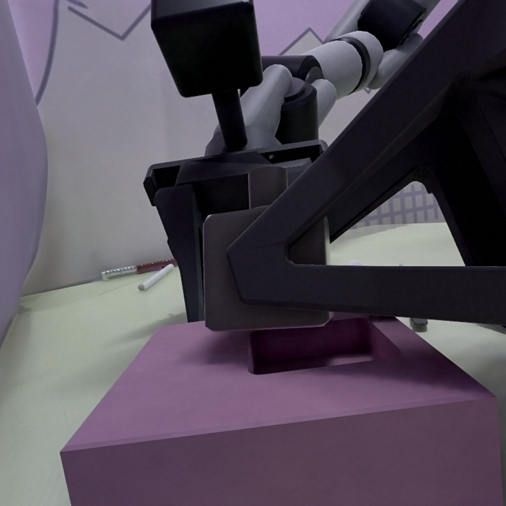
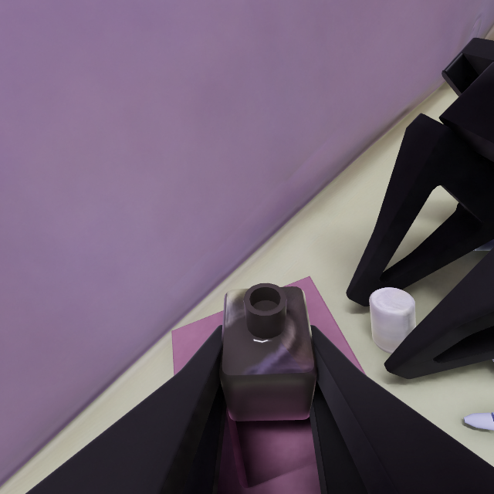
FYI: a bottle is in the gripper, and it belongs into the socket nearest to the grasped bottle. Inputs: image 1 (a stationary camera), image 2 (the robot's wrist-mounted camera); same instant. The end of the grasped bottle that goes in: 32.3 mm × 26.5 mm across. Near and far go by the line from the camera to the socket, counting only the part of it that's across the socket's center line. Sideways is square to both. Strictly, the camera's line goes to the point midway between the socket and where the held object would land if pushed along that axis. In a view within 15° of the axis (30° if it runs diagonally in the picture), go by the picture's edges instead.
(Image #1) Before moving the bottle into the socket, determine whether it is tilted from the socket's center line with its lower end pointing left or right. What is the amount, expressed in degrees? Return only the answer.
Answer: left, 3°
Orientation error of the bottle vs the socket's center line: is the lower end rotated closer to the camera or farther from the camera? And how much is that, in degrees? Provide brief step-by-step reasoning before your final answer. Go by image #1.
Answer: If it were straight, the bottle would be seen about 72° from end-on
It's seen about 87° from end-on
Its rear end leans 87 - 72 = 15° farther from the camera, so its lower end points closer to the camera
Final answer: closer, 15°
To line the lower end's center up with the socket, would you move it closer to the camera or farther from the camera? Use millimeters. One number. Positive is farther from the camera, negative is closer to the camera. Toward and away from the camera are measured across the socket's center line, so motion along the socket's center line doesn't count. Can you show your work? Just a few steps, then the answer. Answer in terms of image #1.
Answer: Image #1: lower end at (274, 326), socket at (315, 341)
Image #2: lower end at (267, 375), socket at (271, 412)
Let g be the gap along the axis, d the offset away from image #1's camera, and s the offset to the right in image #1
s ≈ -10.5 mm
In image #1 it looks 5.2 mm out along the axis: 0.93 g + 0.36 d + 0.02 s = 5.2
In image #2 it looks 5.6 mm across the axis (right is positive): 0.95 d - 0.32 s = 5.6
Solving: g = 4.9 mm, d = 2.4 mm
Final answer: -2.4
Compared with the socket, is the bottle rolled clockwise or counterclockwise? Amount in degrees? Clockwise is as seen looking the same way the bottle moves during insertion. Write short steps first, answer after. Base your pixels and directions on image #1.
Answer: Across its lower end, its midline runs from (219, 328) to (332, 323)
Matched to the socket, that would run from (216, 329) to (332, 322)
So it's rolled about 13° clockwise
Final answer: clockwise, 13°
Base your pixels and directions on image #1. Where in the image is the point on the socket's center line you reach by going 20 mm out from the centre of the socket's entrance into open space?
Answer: (306, 269)
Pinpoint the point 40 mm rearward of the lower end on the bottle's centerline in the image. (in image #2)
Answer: (269, 301)
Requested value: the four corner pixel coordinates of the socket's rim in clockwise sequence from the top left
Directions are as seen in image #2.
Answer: (220, 380), (295, 350), (337, 453), (240, 491)
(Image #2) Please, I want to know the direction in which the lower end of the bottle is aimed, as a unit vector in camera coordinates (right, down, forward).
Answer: [0.03, 0.76, 0.65]
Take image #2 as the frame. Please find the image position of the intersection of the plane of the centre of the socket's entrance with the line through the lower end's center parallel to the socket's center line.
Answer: (271, 381)
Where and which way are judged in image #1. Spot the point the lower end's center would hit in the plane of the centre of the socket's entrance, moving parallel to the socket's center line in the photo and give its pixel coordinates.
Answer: (276, 342)
